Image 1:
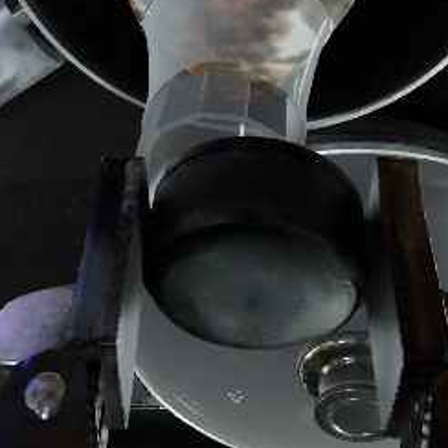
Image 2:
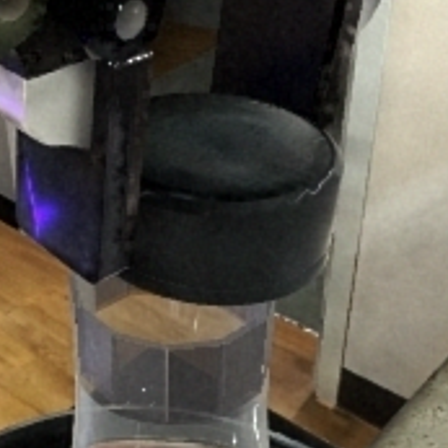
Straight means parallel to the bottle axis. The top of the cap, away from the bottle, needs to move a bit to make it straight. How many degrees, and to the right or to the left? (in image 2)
3.3° to the left
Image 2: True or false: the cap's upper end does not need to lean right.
true
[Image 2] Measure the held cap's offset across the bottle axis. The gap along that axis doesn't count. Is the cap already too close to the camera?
No
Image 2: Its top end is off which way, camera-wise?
Toward the camera.
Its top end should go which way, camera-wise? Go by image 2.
Away from the camera.
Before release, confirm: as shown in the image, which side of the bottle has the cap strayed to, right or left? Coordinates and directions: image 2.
Right
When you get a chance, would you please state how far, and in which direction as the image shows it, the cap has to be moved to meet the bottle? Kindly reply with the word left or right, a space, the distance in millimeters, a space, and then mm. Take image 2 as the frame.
left 5 mm
